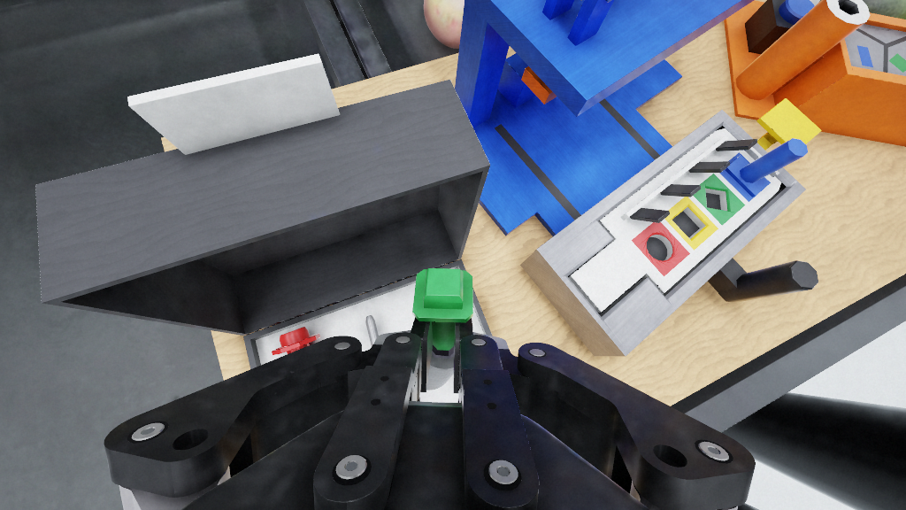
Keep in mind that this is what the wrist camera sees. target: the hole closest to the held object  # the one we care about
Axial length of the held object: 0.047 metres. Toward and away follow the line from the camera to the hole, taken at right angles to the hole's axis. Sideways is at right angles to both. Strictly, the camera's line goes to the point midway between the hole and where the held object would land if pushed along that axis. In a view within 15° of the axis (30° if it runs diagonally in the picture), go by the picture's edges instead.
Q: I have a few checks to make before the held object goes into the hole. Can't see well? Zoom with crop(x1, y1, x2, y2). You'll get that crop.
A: crop(380, 270, 500, 390)
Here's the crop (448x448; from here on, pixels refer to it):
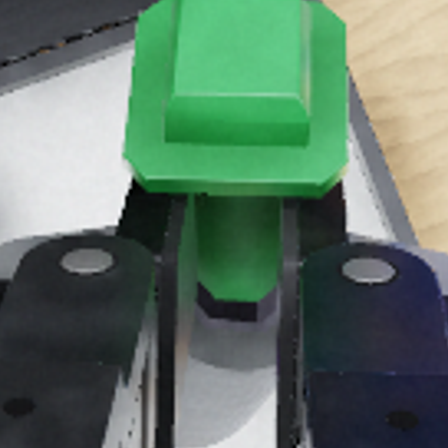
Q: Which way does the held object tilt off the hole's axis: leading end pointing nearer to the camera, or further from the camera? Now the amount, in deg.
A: nearer, 2°
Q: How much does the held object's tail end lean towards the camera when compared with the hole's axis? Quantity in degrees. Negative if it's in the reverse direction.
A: -2
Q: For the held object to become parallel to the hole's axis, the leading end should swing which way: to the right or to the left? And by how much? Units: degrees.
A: left, 13°
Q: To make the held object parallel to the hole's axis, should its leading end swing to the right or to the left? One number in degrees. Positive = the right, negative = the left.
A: -13
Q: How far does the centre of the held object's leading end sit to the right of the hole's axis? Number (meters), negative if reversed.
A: 0.000
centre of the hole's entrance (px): [238, 259]
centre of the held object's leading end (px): [240, 254]
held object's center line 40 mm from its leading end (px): [238, 79]
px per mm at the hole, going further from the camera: 7.3
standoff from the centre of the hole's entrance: 0.003 m
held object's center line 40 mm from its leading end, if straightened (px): [311, 127]
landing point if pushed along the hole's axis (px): [236, 260]
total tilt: 13°
